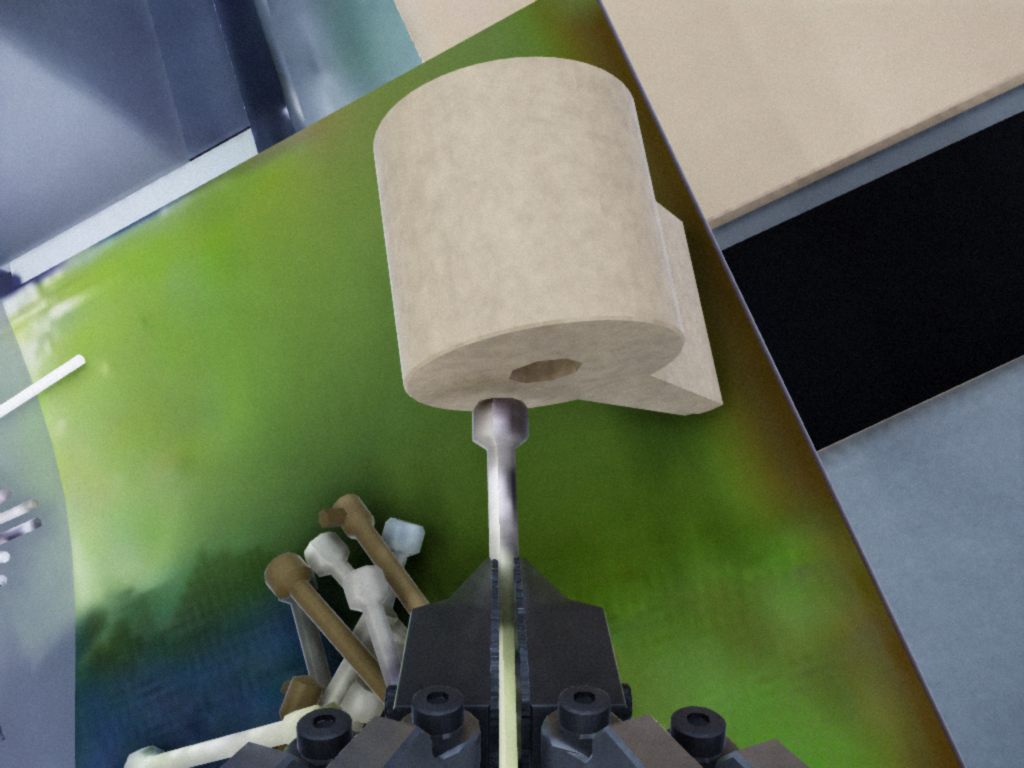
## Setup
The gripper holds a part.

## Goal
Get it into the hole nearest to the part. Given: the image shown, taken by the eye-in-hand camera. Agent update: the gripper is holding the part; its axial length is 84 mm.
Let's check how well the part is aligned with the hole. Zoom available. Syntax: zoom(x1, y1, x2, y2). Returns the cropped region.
zoom(340, 320, 670, 650)
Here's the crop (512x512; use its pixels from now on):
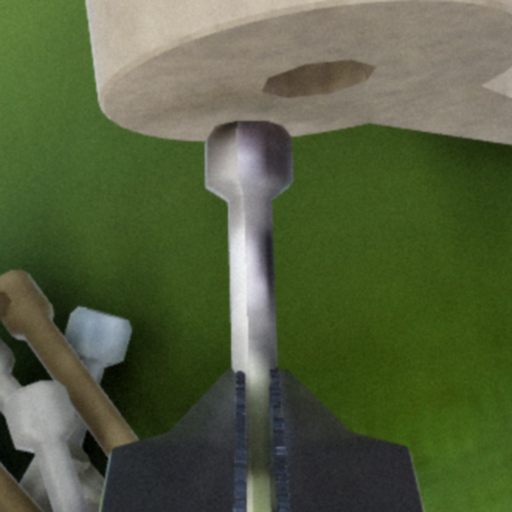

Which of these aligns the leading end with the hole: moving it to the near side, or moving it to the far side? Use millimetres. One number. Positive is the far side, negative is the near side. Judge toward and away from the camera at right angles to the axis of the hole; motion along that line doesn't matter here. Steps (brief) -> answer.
Leading end at (247, 129), hole at (318, 79)
Gap along the axis ≈ 5.6 mm
Pushed straight in, it lands at (240, 86)
Its miss has a component of 5.6 px to the near side
Scale that way ≈ 2.23 px/mm
Offset = 5.6 / 2.23 = 2.5 mm
Answer: +2.5

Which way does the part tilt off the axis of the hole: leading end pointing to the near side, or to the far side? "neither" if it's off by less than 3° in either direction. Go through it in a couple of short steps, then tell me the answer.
Leading end at (247, 129)
30 mm back along its center line: (255, 373)
If it were straight, that would be at (285, 370)
The difference has a component of 0.0 px to the far side
At about 0.87 px/mm, that's 0.0 / 0.87 = 0.0 mm
Its back end leans asin(0.0 / 30) = 0° that way
Answer: neither

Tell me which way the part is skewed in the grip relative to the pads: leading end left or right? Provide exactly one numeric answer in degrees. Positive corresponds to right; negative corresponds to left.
-2

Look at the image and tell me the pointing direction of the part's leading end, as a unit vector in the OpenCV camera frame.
[-0.03, -0.96, 0.27]

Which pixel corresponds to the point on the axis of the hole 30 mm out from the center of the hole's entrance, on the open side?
(358, 312)

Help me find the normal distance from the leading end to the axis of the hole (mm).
10.1 mm
